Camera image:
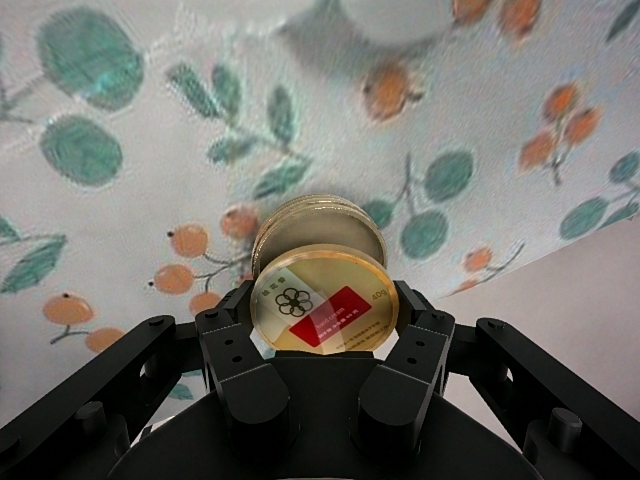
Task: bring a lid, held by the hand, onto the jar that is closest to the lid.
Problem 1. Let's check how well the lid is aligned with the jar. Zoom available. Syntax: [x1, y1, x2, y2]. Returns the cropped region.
[170, 180, 430, 440]
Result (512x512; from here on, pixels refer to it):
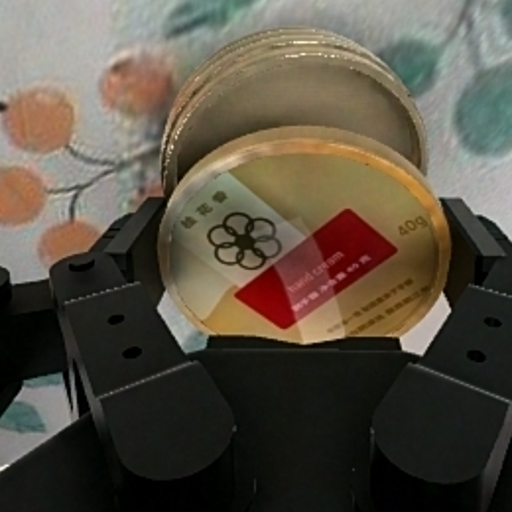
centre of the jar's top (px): (302, 181)
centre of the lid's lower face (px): (303, 248)
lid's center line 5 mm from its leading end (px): (303, 261)
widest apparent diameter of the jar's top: 270 px
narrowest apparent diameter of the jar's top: 223 px
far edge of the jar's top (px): (332, 275)
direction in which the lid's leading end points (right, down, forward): [0.01, -0.47, 0.88]
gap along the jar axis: 8.4 mm
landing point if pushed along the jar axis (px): (297, 228)
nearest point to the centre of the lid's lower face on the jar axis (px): (308, 199)

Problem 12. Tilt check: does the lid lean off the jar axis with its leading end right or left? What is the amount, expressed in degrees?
11.3° right

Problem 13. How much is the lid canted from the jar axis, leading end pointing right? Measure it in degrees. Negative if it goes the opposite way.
11.3

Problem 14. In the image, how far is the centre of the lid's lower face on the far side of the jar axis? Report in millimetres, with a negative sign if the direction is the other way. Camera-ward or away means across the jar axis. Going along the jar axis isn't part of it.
14.6

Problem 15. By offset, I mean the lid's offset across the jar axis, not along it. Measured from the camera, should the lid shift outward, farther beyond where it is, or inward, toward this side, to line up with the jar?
Inward
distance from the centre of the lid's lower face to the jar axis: 15.5 mm
